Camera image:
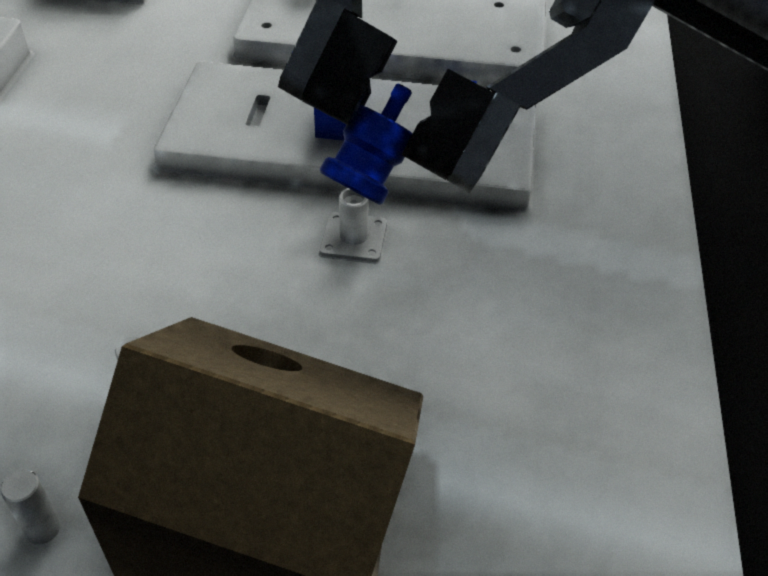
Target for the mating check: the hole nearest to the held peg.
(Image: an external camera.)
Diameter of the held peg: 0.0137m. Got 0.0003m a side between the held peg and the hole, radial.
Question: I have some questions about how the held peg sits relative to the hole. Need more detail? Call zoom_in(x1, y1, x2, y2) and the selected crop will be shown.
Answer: zoom_in(60, 0, 510, 450)
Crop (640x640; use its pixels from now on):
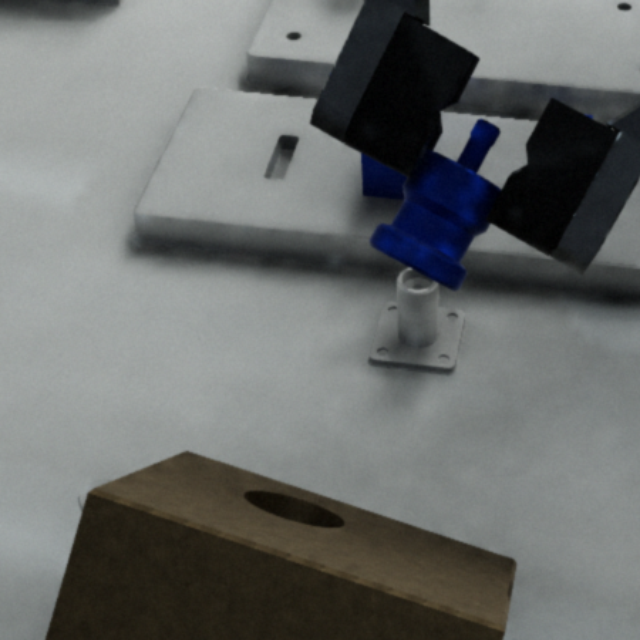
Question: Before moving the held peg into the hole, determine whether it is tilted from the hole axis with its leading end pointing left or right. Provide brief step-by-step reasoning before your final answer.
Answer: Leading end at (412, 268)
20 mm back along its center line: (484, 135)
If it were straight, that would be at (457, 123)
The difference has a component of 28.7 px right
At about 7.59 px/mm, that's 28.7 / 7.59 = 3.8 mm
Its tail end leans asin(3.8 / 20) = 11° that way, so its leading end points left
So: Left
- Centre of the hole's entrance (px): (294, 509)
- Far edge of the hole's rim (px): (298, 498)
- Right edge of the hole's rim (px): (344, 524)
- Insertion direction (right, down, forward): [-0.30, 0.95, 0.11]
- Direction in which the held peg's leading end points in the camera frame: [-0.48, 0.87, 0.08]
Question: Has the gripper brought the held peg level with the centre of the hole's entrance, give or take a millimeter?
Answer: No
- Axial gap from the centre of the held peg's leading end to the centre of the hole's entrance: 36.0 mm
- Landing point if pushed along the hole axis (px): (333, 521)
